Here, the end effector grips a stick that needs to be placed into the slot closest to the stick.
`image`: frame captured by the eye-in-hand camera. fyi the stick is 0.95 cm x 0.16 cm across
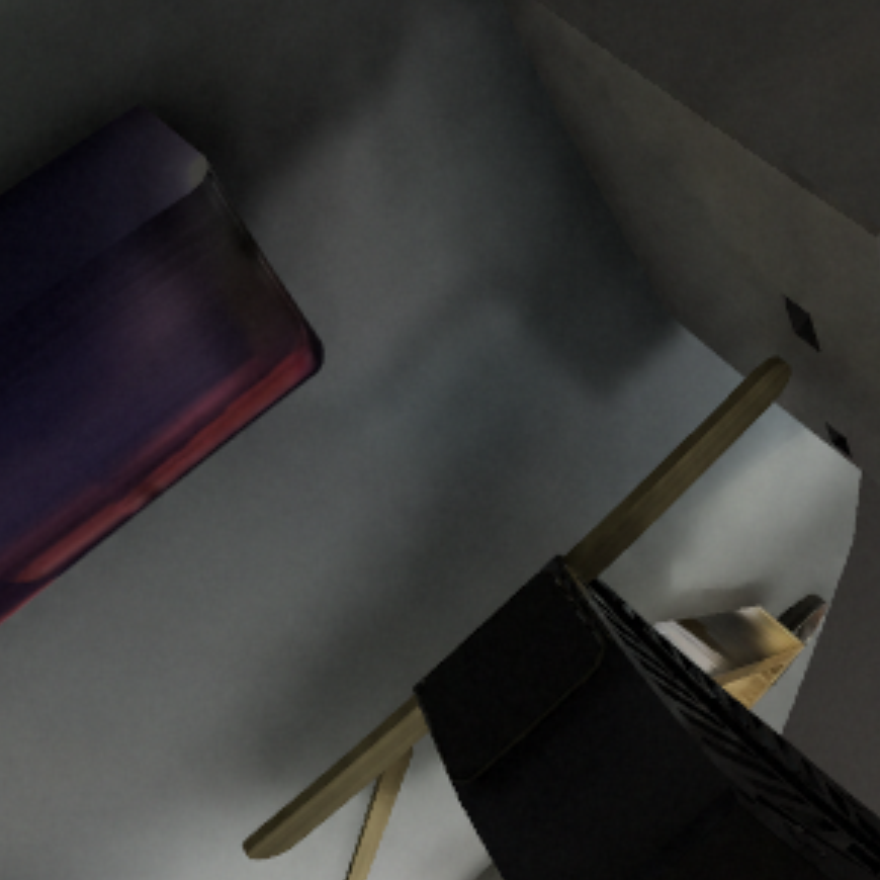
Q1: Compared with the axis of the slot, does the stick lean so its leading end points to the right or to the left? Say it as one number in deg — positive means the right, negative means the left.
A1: 0
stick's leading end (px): [786, 363]
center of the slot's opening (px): [802, 324]
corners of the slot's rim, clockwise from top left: [781, 292], [809, 314], [821, 353], [794, 333]
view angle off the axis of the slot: 76°
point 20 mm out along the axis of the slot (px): [700, 429]
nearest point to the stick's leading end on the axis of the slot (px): [780, 347]
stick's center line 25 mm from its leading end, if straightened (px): [661, 491]
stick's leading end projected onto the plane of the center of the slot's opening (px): [807, 341]
